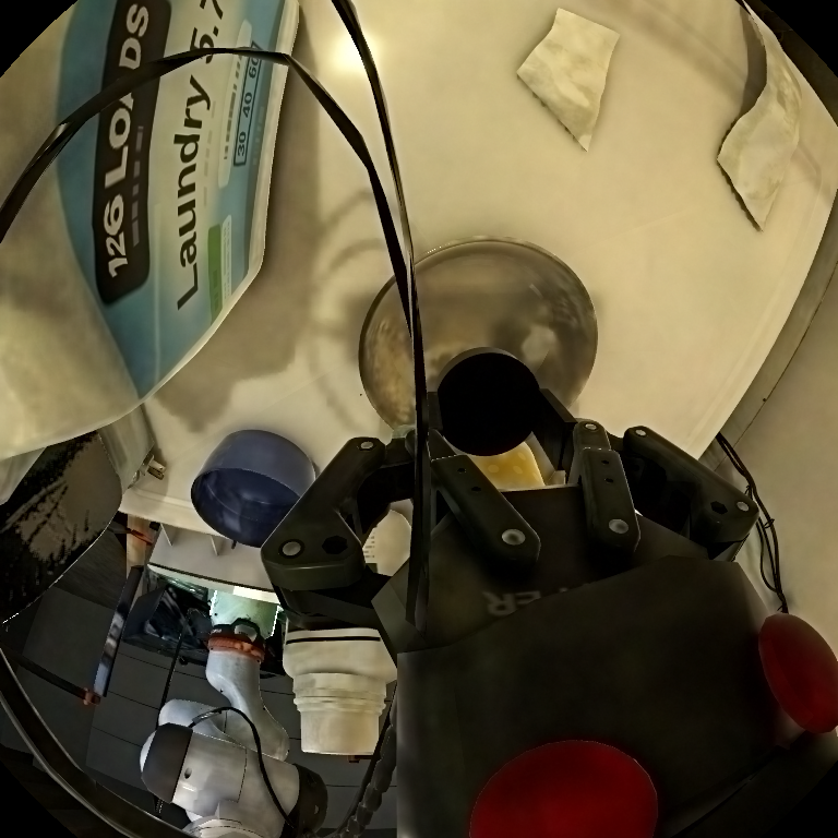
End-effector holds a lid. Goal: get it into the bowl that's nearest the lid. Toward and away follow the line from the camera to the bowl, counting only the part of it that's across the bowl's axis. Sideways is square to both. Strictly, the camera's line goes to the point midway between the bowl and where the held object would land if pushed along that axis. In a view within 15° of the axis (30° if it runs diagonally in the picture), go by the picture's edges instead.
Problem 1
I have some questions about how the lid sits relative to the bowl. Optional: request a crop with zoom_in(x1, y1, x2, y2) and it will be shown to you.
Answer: zoom_in(160, 150, 640, 630)
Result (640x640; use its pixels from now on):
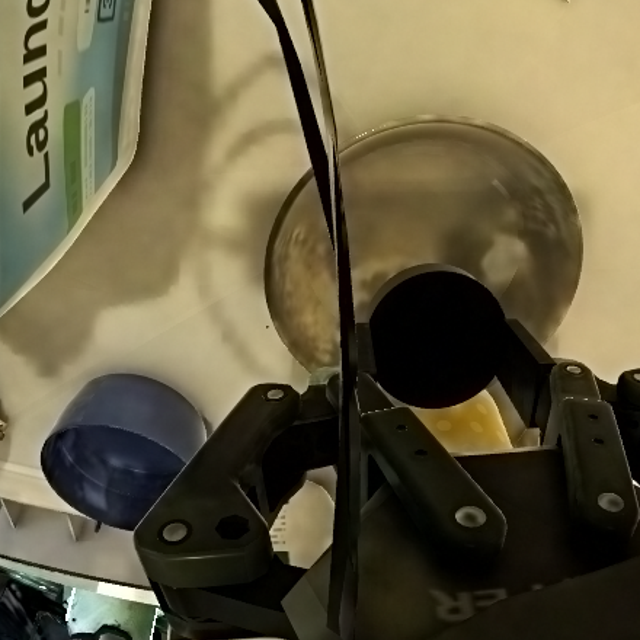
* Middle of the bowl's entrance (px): [433, 283]
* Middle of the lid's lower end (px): [431, 330]
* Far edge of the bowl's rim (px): [474, 390]
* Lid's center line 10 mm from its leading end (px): [436, 339]
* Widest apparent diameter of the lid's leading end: 134 px
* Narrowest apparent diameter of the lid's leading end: 126 px
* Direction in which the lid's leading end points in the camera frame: [-0.01, -0.36, 0.93]
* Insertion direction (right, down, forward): [-0.07, -0.61, 0.79]
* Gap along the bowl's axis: 34 mm
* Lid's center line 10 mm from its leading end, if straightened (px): [437, 346]
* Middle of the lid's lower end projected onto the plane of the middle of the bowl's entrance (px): [414, 283]

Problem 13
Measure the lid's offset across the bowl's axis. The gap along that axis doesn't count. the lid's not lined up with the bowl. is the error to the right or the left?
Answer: to the left

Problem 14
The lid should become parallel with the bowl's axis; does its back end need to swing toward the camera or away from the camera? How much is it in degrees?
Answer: Away, 17°

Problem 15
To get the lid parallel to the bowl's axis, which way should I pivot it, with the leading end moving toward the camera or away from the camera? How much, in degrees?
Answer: Toward, 17°
